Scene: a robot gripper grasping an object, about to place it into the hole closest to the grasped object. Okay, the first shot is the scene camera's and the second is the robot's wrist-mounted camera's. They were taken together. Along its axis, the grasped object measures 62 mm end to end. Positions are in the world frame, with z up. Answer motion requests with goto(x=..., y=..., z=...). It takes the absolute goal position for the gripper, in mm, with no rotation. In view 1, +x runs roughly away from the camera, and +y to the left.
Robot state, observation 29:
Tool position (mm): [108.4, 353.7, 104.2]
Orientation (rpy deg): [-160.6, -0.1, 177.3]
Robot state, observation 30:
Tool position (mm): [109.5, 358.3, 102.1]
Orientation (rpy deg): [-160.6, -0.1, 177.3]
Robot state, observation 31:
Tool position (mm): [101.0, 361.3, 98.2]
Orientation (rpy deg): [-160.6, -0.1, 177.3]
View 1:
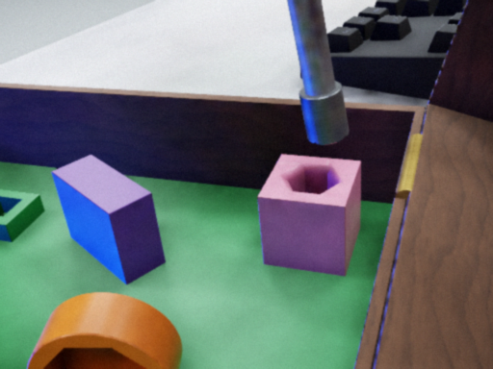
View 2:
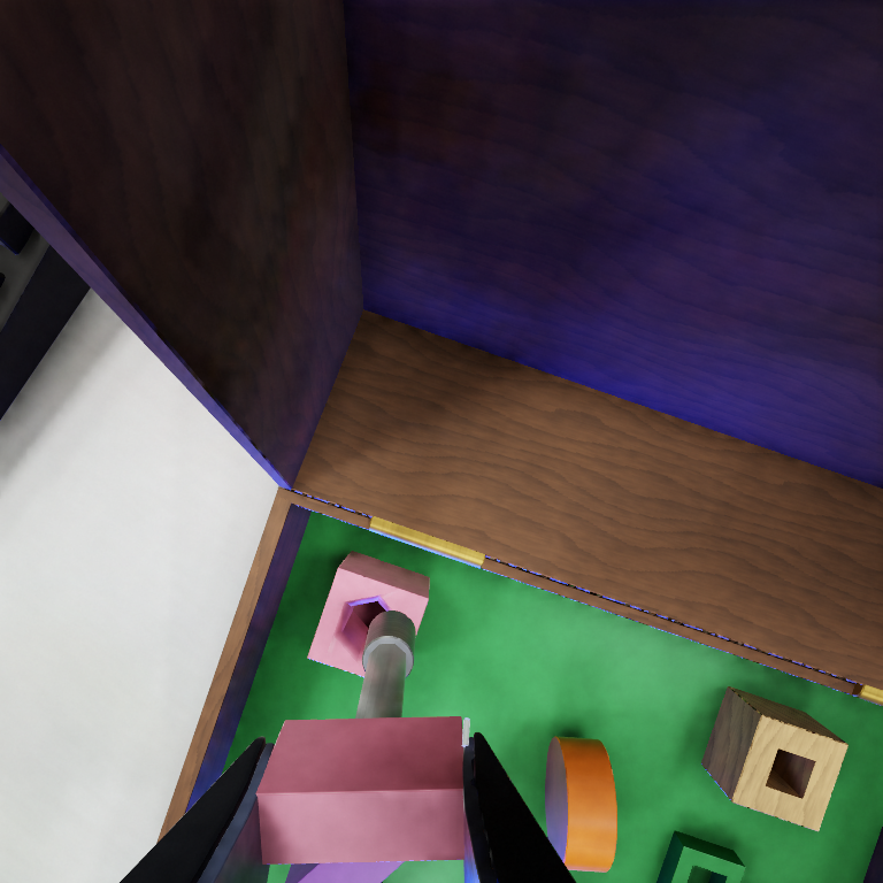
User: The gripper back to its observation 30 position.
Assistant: goto(x=109.5, y=358.3, z=102.1)
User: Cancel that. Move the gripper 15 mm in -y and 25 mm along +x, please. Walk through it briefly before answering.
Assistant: Now at [101.0, 361.3, 98.2]
Move by [25.0, -15.0, 0.0]
x: 101.0 + 25.0 = 126.0
y: 361.3 - 15.0 = 346.3
z: 98.2 + 0.0 = 98.2
Final answer: goto(x=126.0, y=346.3, z=98.2)
